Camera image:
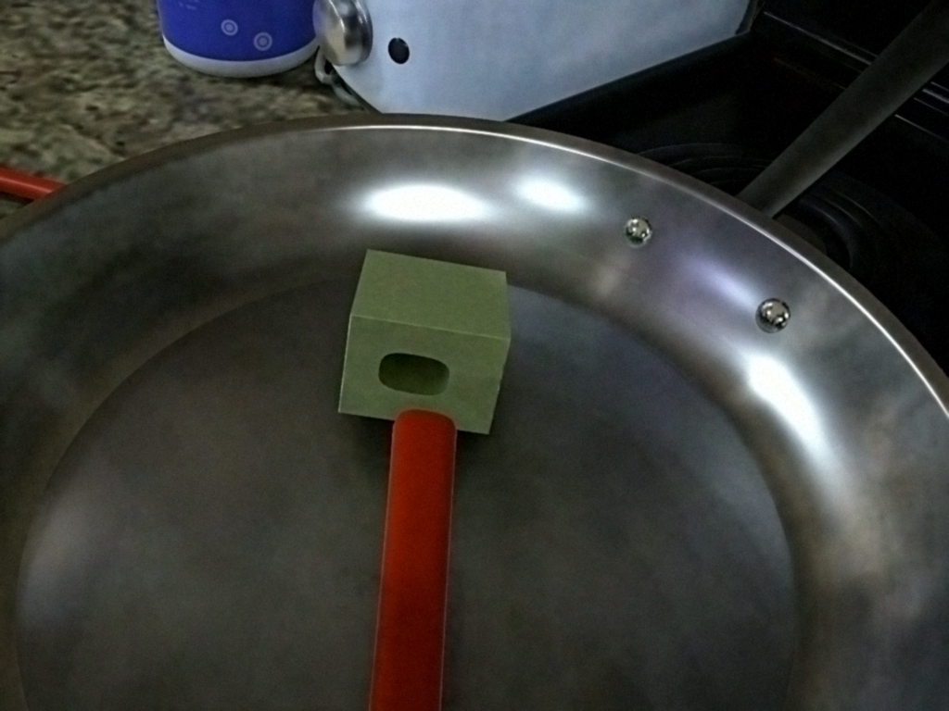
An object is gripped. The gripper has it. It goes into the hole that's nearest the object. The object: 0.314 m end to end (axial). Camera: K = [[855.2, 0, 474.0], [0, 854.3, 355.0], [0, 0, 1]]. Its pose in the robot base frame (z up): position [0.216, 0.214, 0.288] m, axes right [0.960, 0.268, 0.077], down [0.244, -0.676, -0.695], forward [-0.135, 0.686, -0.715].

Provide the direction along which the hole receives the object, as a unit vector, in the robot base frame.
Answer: [-0.24, 0.93, -0.27]

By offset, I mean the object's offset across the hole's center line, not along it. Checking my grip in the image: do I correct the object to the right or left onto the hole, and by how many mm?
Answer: Left, 4 mm

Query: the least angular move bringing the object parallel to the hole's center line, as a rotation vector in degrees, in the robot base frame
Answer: [-10, -3, 0]

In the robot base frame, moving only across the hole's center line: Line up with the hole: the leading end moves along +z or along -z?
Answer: -z

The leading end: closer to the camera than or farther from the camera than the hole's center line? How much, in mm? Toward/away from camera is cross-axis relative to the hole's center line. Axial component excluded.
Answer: Closer, 5 mm

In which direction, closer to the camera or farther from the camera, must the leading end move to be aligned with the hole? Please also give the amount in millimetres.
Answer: Farther, 5 mm

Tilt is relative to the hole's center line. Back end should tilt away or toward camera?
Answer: toward

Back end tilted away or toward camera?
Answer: away
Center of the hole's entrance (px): (414, 374)
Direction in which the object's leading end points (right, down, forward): [0.01, -0.66, 0.76]
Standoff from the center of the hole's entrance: 28 mm
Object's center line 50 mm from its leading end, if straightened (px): (414, 547)
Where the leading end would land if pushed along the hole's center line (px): (430, 360)
